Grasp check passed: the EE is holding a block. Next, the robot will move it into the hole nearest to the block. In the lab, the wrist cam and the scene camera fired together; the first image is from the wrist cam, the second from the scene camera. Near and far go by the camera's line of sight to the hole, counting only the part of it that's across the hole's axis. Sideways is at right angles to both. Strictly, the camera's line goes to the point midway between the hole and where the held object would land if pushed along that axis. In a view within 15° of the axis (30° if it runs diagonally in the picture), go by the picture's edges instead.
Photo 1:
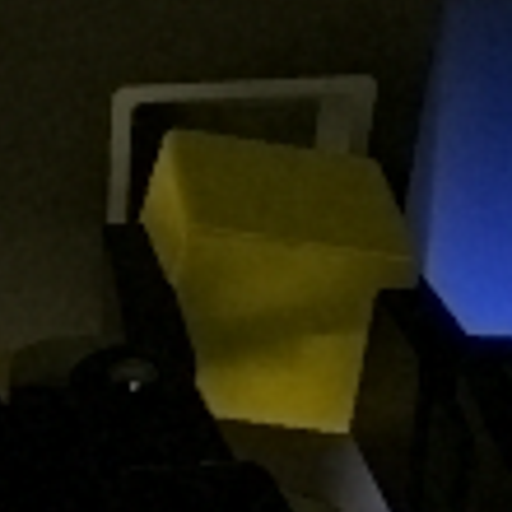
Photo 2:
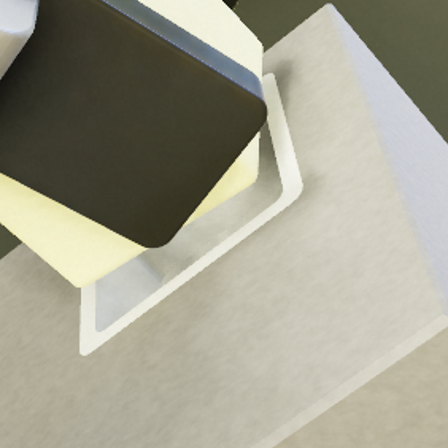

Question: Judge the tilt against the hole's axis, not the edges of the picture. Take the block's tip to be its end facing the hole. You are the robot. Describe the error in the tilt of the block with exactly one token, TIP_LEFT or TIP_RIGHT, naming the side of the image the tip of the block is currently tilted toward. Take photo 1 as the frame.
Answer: TIP_RIGHT

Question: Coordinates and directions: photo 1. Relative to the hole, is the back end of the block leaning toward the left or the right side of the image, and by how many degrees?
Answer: Toward the left side, 3 degrees

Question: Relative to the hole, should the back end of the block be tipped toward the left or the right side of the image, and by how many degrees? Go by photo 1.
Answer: Toward the right side, 3 degrees

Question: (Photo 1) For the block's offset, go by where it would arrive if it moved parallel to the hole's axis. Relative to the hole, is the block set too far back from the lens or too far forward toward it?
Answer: Too far back from the lens, 2.8 mm.

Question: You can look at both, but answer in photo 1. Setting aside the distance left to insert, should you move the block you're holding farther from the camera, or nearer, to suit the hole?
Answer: Nearer

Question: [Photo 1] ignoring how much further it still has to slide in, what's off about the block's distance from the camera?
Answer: it's too far

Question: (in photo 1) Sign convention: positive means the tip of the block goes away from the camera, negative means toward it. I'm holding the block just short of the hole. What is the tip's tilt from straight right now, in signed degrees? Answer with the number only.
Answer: 2

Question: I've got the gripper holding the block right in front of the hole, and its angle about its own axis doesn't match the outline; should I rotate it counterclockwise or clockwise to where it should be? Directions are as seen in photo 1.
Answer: Rotate it 11° counterclockwise.

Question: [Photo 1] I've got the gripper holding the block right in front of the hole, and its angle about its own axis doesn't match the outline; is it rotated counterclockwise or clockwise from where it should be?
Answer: It's rotated 11° clockwise from where it should be.
